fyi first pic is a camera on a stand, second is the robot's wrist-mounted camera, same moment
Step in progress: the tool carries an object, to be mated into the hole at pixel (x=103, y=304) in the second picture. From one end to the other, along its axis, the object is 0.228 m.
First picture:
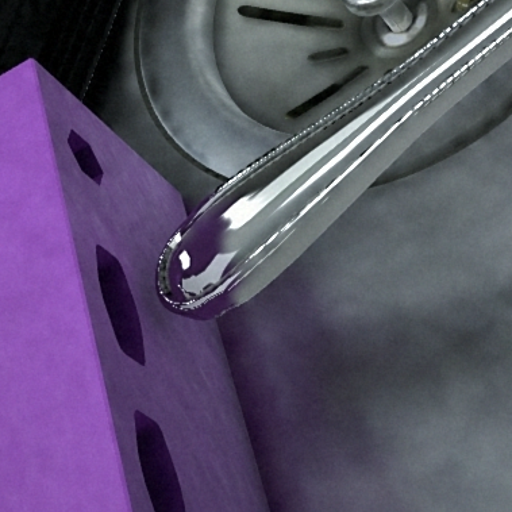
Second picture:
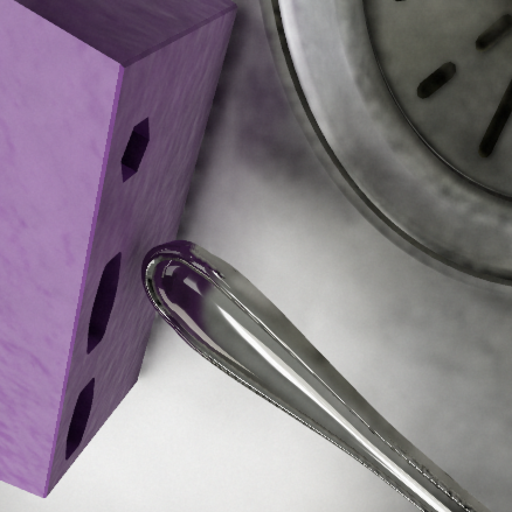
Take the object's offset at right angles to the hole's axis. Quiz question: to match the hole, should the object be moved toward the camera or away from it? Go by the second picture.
Toward it
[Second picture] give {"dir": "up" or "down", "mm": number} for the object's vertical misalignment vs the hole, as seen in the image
{"dir": "up", "mm": 13.0}
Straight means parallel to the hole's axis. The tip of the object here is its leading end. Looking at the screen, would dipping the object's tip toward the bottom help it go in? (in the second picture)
Yes
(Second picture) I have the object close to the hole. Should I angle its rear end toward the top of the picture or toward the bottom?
Top
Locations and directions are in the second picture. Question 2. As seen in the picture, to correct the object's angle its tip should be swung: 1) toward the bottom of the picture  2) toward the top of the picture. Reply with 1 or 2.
1
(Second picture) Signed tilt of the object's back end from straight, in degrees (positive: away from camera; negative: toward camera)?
-14°
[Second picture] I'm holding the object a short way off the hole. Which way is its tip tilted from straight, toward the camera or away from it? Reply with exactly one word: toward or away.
away
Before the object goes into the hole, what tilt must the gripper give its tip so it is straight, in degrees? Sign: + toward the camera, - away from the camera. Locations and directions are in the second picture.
+14°
